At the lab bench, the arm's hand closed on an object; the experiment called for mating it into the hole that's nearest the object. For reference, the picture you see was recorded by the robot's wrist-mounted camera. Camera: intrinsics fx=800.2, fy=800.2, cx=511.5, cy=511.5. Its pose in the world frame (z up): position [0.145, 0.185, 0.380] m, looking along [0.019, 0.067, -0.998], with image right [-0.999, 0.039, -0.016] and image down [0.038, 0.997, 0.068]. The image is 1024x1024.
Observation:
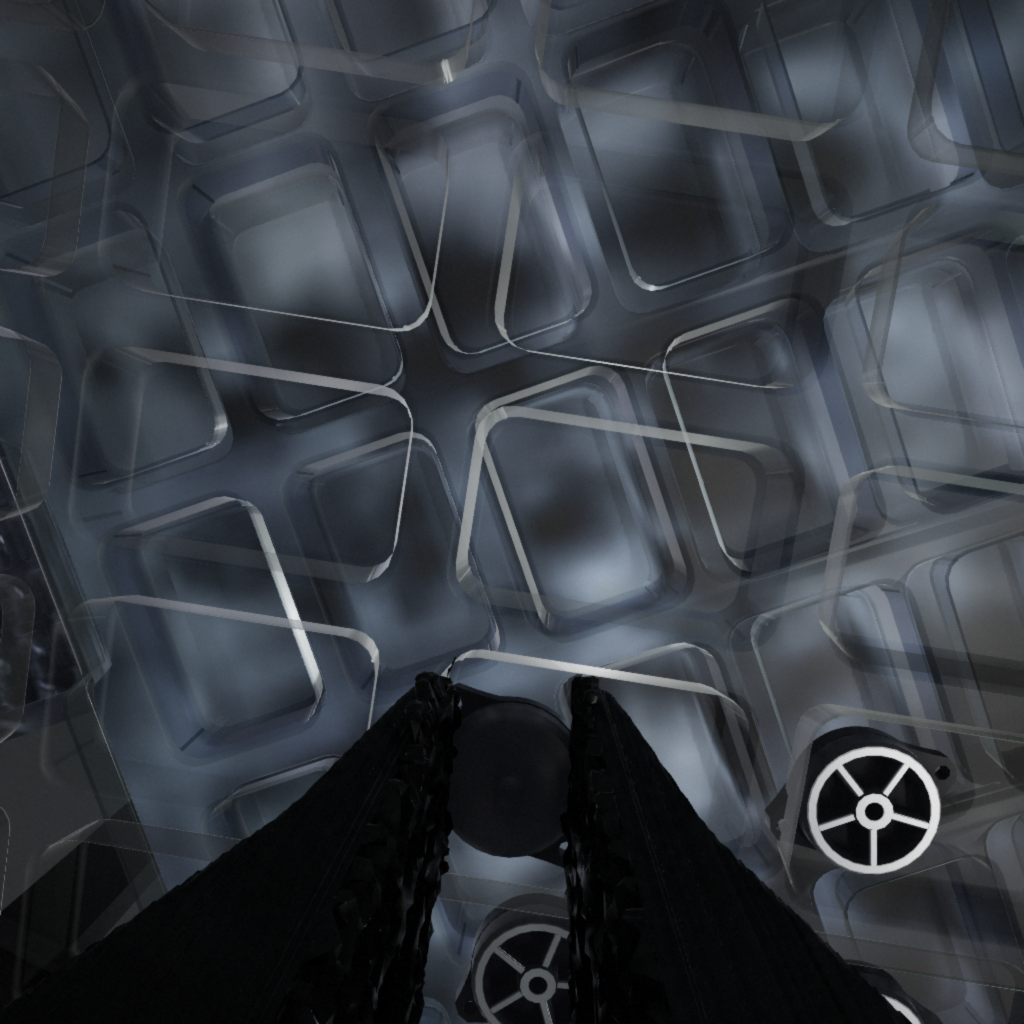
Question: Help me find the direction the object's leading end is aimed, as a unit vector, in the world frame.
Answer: [0.00, 0.10, -1.00]
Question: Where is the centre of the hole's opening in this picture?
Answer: (583, 774)
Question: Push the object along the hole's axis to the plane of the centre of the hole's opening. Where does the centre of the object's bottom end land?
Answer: (510, 766)
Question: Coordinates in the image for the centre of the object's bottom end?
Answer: (510, 770)
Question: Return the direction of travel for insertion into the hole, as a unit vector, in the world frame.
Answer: [0.00, 0.00, -1.00]
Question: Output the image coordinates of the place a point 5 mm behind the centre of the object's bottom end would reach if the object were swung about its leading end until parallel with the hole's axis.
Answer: (509, 786)
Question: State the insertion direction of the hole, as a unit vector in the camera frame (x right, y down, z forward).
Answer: [0.02, -0.07, 1.00]
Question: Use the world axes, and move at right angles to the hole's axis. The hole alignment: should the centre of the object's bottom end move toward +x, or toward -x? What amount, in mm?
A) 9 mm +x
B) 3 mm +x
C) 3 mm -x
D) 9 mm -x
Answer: D
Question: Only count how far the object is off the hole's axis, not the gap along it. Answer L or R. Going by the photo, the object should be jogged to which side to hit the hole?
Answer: R
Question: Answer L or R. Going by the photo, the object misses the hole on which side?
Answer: L
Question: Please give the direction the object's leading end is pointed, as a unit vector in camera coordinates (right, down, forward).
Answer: [0.02, 0.03, 1.00]
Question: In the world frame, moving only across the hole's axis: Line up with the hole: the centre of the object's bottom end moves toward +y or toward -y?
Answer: +y
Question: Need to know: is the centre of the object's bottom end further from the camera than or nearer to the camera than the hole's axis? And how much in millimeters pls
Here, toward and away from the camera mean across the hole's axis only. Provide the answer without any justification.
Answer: 2 mm nearer
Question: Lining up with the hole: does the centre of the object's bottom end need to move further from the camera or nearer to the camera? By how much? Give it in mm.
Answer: 2 mm further
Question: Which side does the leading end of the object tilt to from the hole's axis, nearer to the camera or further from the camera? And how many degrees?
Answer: 5 degrees further
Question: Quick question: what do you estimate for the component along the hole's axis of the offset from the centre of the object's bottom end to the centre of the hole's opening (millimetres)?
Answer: 1
